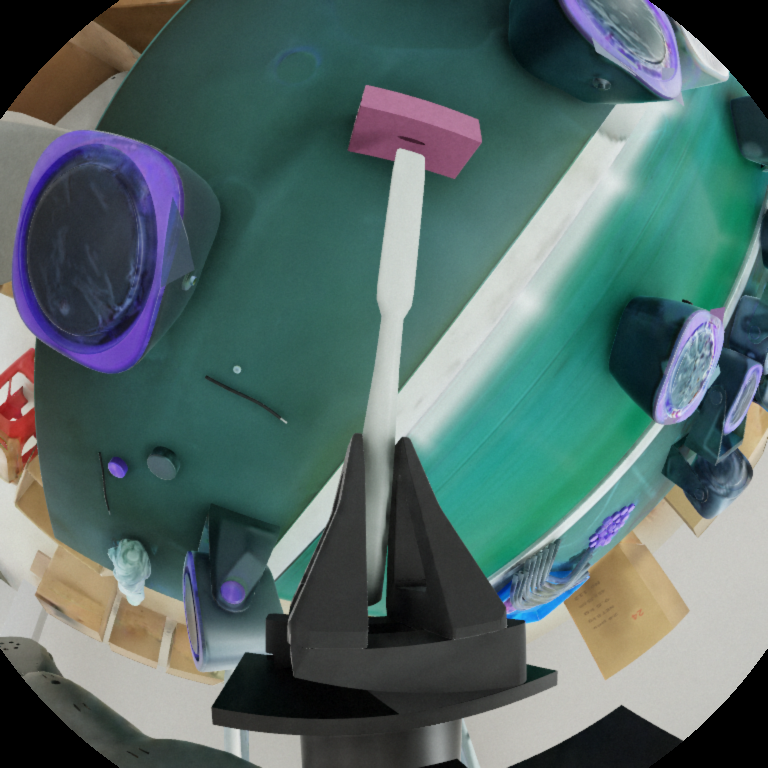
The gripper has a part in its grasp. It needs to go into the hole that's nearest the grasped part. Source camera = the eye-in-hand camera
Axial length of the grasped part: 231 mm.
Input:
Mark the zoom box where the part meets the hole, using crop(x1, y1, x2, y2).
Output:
crop(340, 80, 490, 230)
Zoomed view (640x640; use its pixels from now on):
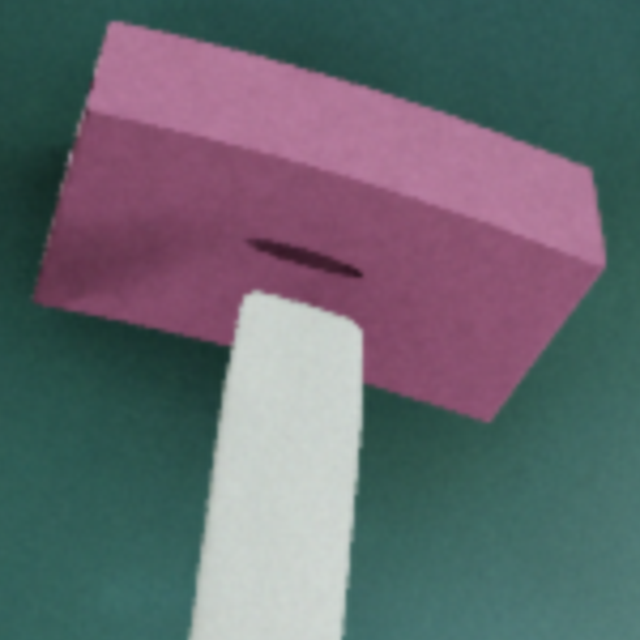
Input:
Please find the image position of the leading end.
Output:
[304, 306]
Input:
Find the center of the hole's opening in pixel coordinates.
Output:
[304, 257]
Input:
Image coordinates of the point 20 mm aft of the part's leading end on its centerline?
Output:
[293, 407]
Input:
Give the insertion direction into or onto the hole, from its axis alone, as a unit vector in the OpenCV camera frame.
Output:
[0.08, -0.99, 0.14]
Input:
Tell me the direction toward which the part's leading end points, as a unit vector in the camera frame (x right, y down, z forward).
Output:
[0.11, -0.99, 0.11]
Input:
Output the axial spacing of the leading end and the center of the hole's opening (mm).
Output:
24.0
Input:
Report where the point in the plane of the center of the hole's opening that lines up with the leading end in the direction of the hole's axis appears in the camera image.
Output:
[310, 207]
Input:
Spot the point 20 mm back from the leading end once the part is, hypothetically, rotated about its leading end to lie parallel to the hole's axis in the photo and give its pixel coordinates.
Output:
[298, 404]
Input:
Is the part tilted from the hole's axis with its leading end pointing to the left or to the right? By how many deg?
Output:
2 deg right
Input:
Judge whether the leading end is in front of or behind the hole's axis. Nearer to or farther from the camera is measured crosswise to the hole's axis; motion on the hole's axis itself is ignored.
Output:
in front
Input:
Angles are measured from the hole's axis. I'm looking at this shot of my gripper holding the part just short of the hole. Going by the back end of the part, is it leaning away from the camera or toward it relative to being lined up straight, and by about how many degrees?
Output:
Away from the camera, 2°
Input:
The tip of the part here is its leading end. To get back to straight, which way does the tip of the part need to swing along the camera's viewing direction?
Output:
Away from the camera
